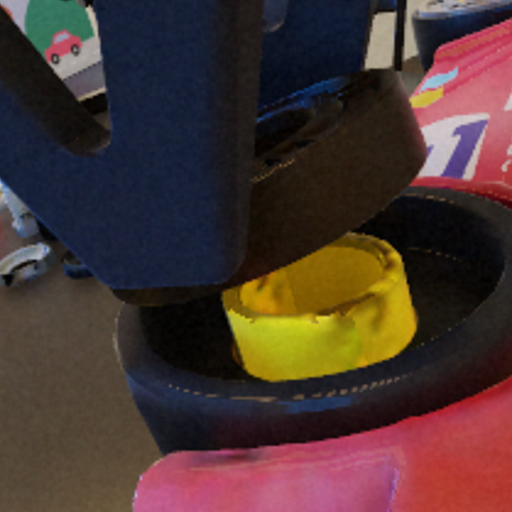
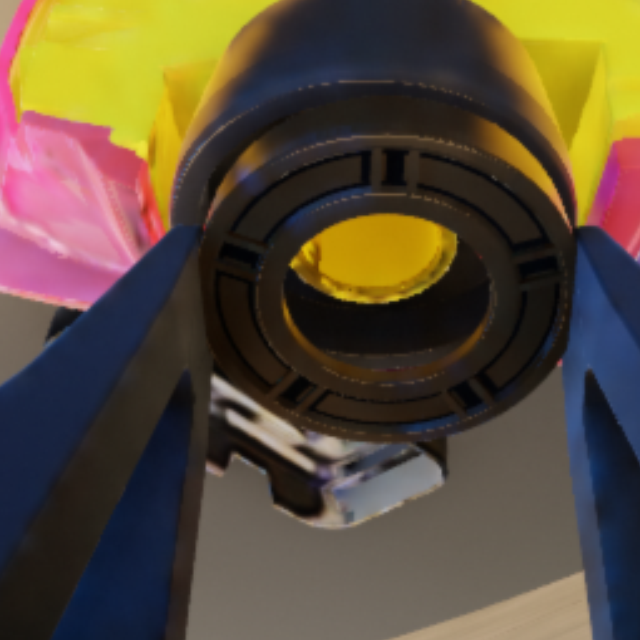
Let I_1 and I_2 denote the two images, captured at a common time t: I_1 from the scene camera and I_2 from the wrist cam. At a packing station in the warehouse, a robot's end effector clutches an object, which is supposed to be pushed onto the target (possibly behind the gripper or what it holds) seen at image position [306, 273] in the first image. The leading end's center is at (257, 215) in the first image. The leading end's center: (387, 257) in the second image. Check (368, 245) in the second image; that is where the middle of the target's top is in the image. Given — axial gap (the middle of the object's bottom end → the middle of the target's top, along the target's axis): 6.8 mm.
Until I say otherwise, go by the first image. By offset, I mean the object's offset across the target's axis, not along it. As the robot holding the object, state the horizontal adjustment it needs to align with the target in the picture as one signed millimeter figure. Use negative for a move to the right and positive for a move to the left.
-3.5 mm
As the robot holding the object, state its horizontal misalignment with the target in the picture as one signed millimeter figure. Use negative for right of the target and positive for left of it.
+3.5 mm
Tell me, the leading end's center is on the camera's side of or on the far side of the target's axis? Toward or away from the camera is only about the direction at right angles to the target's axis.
far side
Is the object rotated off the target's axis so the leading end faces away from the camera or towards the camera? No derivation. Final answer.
towards
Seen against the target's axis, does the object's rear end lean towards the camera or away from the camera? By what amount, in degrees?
away, 5.7°
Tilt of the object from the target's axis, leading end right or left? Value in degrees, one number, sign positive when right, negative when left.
9.6
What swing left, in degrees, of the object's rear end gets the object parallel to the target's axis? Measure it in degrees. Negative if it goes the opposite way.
-9.6
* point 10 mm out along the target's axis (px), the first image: (284, 194)
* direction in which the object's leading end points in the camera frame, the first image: [0.48, 0.85, 0.20]
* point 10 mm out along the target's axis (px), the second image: (365, 310)
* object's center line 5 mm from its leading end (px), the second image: (387, 284)
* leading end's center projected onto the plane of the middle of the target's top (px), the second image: (388, 214)
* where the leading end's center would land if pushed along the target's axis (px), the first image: (272, 265)
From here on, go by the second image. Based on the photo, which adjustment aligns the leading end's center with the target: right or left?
left
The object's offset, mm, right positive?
2.1 mm
